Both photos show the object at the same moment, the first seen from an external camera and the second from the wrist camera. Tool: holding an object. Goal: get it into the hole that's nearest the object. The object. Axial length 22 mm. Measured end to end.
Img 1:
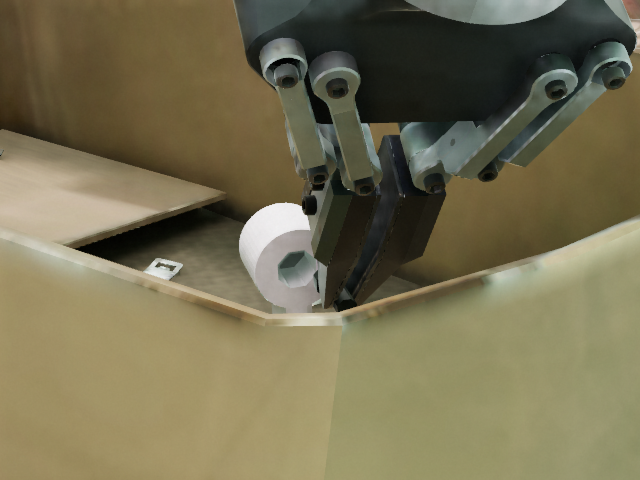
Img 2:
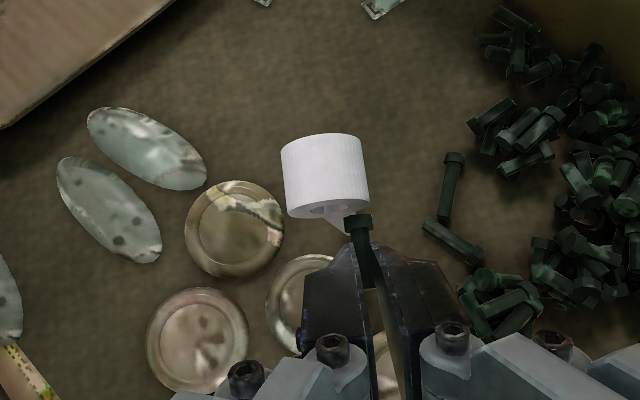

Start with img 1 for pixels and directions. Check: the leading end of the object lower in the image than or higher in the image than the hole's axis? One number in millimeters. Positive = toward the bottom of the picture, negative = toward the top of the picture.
2
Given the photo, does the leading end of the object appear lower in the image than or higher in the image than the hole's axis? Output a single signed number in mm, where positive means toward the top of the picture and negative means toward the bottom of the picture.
-2
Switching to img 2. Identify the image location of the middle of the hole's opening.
x=328, y=209
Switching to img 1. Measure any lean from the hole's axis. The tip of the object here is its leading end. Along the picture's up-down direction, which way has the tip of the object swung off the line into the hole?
Downward
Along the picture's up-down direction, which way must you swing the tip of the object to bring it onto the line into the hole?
Upward
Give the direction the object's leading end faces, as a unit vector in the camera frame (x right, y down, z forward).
[-0.24, -0.37, 0.90]
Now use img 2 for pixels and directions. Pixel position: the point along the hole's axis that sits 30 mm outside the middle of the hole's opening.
x=342, y=311
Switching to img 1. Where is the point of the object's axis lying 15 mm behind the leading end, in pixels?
x=341, y=299
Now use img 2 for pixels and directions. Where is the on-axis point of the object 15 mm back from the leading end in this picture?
x=363, y=266
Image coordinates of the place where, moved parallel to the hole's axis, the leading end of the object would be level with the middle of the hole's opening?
x=356, y=206
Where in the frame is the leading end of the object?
x=357, y=217
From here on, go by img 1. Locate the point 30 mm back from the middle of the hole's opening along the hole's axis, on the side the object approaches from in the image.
x=325, y=315
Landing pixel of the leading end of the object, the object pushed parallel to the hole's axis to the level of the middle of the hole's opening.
x=324, y=273
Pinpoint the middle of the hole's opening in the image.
x=297, y=269
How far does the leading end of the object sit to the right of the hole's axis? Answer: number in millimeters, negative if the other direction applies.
8
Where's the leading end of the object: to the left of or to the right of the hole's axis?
right
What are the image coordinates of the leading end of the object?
x=328, y=278
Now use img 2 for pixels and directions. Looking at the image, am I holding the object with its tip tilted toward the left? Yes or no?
No
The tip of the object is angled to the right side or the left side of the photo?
It is angled to the right side.
